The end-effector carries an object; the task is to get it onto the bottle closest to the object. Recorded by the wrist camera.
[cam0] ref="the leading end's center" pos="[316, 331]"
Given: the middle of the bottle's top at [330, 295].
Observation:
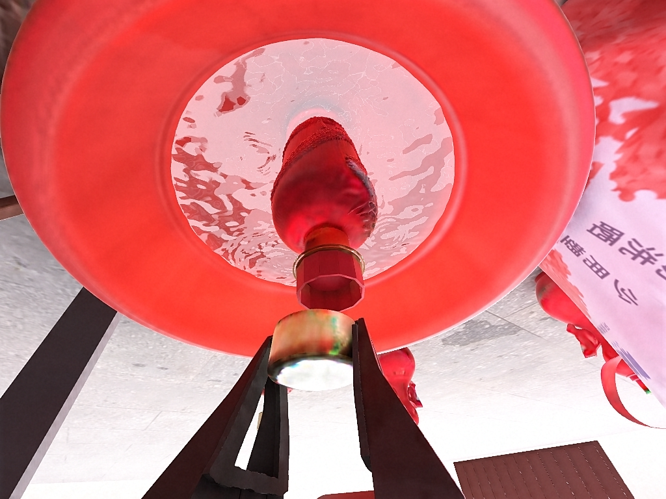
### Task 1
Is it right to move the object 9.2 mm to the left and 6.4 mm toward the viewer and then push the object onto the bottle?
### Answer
No. That move goes the wrong way. Swing the object's back end 3 degrees away from the viewer, pivoting on its leading end. Move the object 9.2 mm to the right and 6.4 mm toward the viewer. Then slide it straight on.
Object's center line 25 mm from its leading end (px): [316, 380]
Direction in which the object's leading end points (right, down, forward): [-0.05, -0.68, 0.73]

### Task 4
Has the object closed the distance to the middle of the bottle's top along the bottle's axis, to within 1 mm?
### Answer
No
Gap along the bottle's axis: 18.5 mm
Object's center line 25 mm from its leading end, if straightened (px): [318, 381]
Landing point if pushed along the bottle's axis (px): [315, 302]
